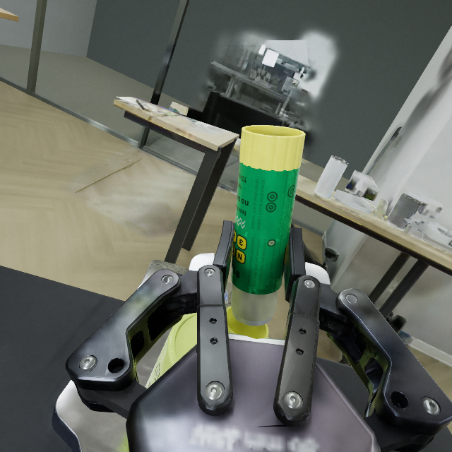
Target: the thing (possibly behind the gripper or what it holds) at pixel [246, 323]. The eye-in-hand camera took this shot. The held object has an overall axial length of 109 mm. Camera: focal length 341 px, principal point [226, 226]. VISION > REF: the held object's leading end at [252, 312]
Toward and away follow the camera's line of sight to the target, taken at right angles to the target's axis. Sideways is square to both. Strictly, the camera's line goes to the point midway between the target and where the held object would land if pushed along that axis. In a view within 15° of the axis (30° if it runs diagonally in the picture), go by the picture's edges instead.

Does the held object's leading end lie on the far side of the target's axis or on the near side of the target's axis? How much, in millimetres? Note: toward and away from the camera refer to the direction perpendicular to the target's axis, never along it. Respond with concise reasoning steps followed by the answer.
Lower end at [252, 312], target at [246, 323]
Gap along the axis ≈ 8.7 mm
Pushed straight in, it lands at [246, 322]
Its miss has a component of 0.6 px to the far side
Scale that way ≈ 1.01 px/mm
Offset = 0.6 / 1.01 = 0.6 mm
Final answer: Far side, 0.6 mm
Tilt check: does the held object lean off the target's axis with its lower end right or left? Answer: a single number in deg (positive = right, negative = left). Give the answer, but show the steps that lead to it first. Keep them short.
Lower end at [252, 312]
50 mm back along its center line: [260, 240]
If it were straight, that would be at [288, 247]
The difference has a component of 27.9 px left
At about 1.84 px/mm, that's 27.9 / 1.84 = 15.2 mm
Its upper end leans asin(15.2 / 50) = 18° that way, so its lower end points right
Final answer: 18
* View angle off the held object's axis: 51 deg
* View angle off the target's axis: 52 deg
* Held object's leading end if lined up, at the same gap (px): [251, 313]
